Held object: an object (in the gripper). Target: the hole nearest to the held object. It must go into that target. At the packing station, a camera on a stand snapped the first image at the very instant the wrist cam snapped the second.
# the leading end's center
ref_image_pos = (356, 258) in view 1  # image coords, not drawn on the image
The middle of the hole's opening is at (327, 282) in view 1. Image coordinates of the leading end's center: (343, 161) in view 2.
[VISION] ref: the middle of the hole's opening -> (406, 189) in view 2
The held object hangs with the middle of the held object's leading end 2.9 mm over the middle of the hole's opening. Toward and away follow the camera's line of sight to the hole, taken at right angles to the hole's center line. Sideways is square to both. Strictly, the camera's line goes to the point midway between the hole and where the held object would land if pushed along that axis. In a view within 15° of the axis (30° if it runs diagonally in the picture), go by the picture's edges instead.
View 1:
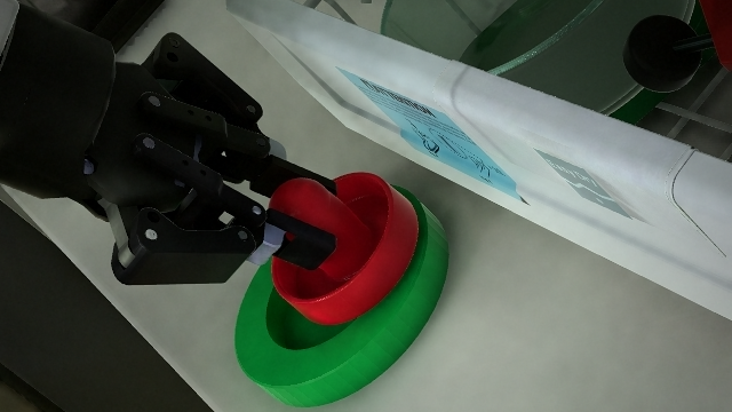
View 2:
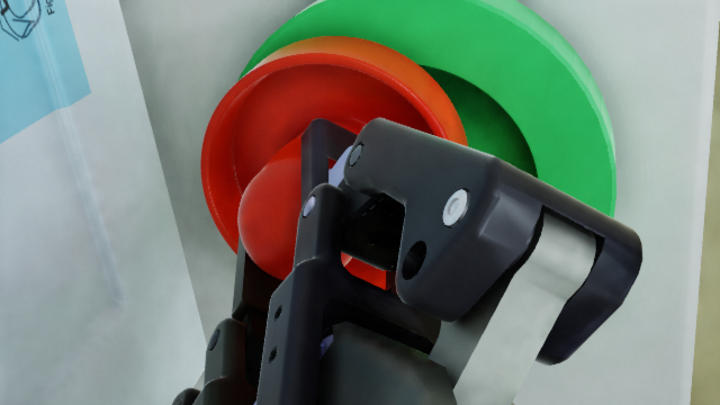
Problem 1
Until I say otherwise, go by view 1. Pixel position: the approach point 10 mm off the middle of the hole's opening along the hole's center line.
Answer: (314, 270)
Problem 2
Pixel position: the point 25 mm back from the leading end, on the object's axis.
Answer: (324, 231)
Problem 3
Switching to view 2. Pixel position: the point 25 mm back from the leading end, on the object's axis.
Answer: (320, 193)
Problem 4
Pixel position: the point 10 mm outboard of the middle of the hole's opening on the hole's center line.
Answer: (398, 204)
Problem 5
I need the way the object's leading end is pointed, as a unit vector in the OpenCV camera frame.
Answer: [0.23, -0.39, 0.89]
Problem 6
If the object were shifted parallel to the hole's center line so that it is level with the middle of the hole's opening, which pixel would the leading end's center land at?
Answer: (346, 157)
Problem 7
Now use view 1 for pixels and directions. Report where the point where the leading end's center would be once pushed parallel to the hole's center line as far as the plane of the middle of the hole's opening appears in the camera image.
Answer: (360, 261)
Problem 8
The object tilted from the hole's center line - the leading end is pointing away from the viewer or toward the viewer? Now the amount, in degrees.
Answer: Away, 3.4 degrees
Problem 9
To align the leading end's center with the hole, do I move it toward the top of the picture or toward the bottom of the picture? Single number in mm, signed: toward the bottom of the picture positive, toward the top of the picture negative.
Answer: 18.1
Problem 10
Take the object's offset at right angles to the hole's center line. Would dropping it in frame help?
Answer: Yes
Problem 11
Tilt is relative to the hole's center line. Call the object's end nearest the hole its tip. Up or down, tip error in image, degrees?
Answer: Up 2.2°
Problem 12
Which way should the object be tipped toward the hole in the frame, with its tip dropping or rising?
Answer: dropping
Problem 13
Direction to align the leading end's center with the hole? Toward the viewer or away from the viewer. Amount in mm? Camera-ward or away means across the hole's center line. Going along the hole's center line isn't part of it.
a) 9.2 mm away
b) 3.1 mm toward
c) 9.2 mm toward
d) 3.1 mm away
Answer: a
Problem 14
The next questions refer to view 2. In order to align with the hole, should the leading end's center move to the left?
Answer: No
